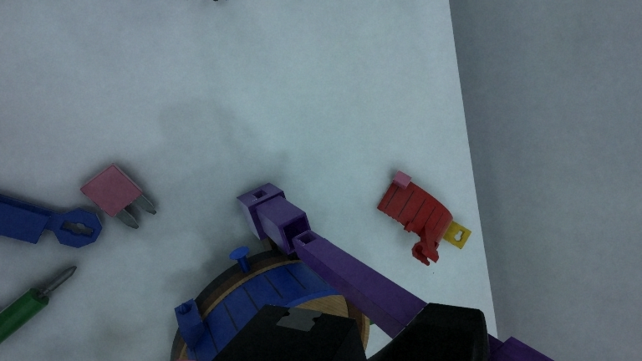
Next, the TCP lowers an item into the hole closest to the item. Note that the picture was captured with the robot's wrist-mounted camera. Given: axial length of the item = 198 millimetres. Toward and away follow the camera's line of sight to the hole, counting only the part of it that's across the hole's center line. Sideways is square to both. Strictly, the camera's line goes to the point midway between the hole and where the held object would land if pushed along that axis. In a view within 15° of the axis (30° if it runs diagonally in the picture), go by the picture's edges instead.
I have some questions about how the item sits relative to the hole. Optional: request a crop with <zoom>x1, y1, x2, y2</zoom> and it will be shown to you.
<zoom>260, 190, 360, 290</zoom>
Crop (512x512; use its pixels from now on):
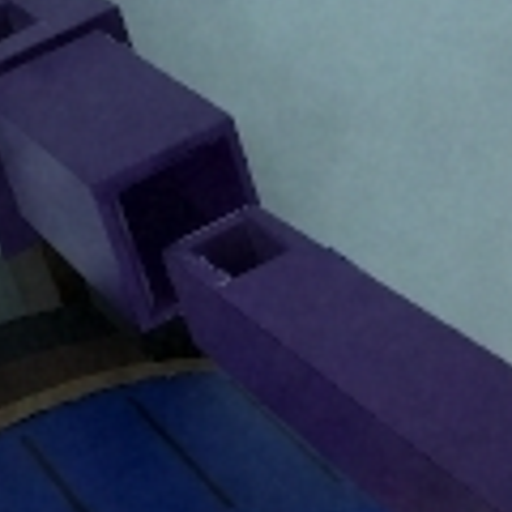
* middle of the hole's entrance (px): [188, 224]
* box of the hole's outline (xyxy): [111, 136, 261, 312]
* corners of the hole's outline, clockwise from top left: [111, 192], [224, 136], [261, 254], [152, 312]
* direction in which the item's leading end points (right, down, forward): [-0.44, -0.13, 0.89]
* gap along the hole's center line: 11 mm
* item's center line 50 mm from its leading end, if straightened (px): [386, 406]
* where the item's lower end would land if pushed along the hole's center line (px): [179, 236]
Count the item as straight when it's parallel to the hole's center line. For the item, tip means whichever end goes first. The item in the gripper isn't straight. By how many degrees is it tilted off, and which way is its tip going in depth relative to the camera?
6°, tip away from the camera
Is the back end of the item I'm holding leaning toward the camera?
Yes.
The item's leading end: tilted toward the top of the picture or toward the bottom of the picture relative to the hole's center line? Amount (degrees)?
down, 1°
